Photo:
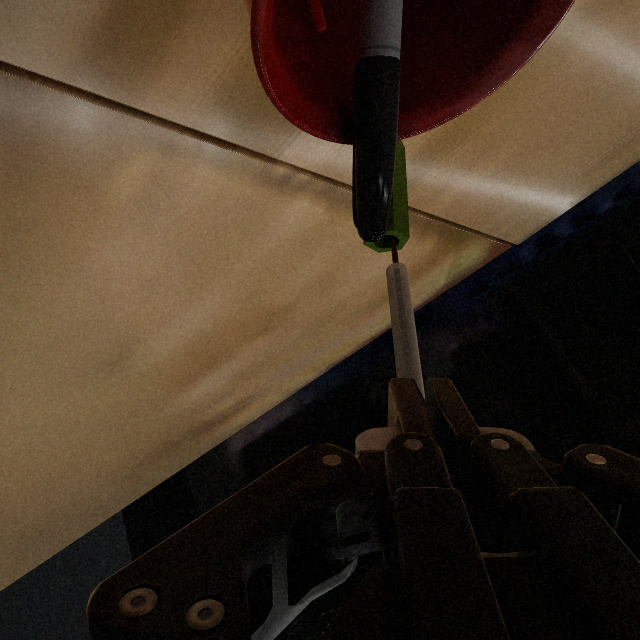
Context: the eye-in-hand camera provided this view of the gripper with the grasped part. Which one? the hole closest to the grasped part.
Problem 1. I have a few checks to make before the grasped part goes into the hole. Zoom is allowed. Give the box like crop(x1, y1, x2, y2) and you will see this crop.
crop(330, 210, 440, 320)
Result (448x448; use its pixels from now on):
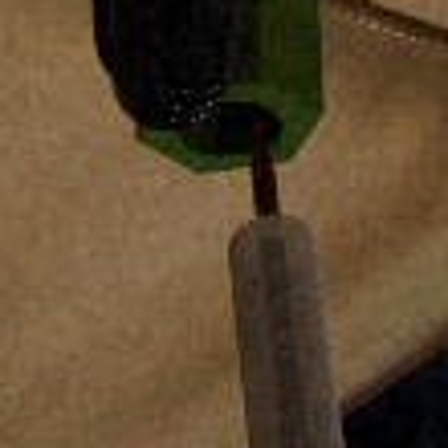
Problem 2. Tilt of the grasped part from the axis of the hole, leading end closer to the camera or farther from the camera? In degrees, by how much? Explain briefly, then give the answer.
If it were straight, the grasped part would be seen about 59° from end-on
It's seen about 44° from end-on
Its tail end leans 59 - 44 = 15° closer to the camera, so its leading end points farther from the camera
Final answer: Farther, 15 degrees
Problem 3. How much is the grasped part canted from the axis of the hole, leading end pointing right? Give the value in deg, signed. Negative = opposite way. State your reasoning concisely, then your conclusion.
Leading end at [257, 124]
30 mm back along its center line: [285, 361]
If it were straight, that would be at [268, 411]
The difference has a component of 17.7 px right
At about 11.33 px/mm, that's 17.7 / 11.33 = 1.6 mm
Its tail end leans asin(1.6 / 30) = 3° that way, so its leading end points left
Final answer: -3
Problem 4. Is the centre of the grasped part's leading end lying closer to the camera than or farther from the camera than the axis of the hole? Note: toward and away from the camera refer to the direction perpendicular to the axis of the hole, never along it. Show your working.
Leading end at [257, 124], hole at [229, 129]
Gap along the axis ≈ 3.0 mm
Pushed straight in, it lands at [256, 97]
Its miss has a component of 30.0 px closer to the camera
Scale that way ≈ 5.32 px/mm
Offset = 30.0 / 5.32 = 5.6 mm
Final answer: Closer
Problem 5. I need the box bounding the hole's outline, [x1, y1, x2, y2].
[175, 101, 282, 155]
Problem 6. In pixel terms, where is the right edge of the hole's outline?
[283, 126]
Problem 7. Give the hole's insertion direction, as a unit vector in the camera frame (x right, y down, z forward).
[0.02, -0.92, 0.39]
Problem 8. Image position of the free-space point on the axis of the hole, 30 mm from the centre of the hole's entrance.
[238, 407]
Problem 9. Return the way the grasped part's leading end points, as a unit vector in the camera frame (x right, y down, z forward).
[0.00, -0.78, 0.63]
